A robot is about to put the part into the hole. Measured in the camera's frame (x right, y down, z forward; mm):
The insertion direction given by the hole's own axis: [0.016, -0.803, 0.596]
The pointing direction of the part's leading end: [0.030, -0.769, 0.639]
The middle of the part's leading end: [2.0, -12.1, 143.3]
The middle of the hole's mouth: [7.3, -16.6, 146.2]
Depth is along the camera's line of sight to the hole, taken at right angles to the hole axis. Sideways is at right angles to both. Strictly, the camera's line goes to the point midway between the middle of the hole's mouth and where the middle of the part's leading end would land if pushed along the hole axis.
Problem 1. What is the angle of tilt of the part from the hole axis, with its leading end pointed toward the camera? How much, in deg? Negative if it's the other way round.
-3

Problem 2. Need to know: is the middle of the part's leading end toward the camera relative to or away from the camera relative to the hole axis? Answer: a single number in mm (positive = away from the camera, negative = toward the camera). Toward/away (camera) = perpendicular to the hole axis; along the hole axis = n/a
0.3

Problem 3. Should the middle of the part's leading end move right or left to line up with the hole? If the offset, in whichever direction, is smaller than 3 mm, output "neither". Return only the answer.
Right

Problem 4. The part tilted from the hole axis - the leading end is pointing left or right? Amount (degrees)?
Right, 1°
